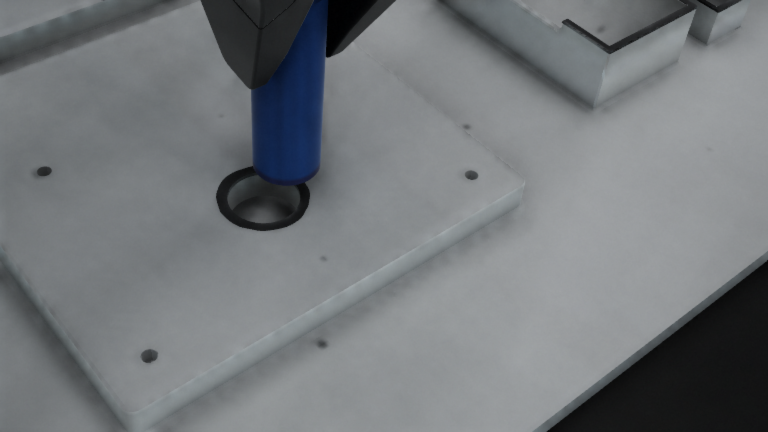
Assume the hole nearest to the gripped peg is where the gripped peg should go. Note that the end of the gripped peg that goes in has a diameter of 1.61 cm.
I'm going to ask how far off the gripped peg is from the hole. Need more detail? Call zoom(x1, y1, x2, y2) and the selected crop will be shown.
zoom(180, 10, 440, 270)
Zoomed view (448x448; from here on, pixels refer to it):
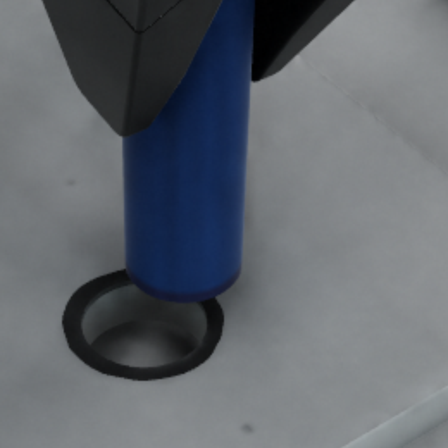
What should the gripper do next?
Move the gripped peg 5.4 mm to the left and 5.8 mm toward the viewer. Then guide it straight in.
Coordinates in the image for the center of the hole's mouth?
(144, 322)
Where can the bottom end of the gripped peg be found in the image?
(183, 264)
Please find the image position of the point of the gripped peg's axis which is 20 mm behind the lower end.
(184, 152)
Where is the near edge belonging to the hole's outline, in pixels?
(144, 367)
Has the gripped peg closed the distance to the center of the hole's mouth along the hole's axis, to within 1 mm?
no
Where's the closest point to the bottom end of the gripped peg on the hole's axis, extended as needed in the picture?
(144, 294)
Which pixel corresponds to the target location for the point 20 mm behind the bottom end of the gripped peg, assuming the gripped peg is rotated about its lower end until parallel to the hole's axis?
(183, 151)
